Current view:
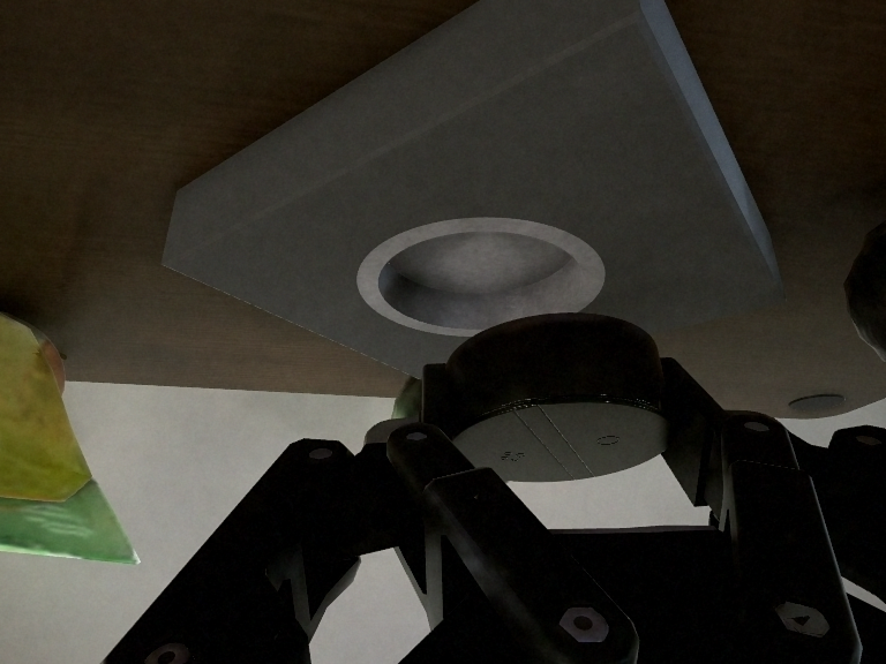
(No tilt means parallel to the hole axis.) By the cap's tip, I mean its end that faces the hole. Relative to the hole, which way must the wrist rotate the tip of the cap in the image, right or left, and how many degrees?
Right, 2 degrees
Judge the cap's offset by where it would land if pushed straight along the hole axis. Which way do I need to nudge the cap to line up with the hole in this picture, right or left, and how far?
Left, 18.0 mm
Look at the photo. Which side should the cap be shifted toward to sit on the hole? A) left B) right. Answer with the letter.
A
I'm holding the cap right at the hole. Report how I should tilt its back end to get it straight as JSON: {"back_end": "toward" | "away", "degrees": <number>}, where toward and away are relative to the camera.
{"back_end": "away", "degrees": 7}
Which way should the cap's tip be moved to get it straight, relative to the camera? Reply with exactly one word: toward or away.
toward
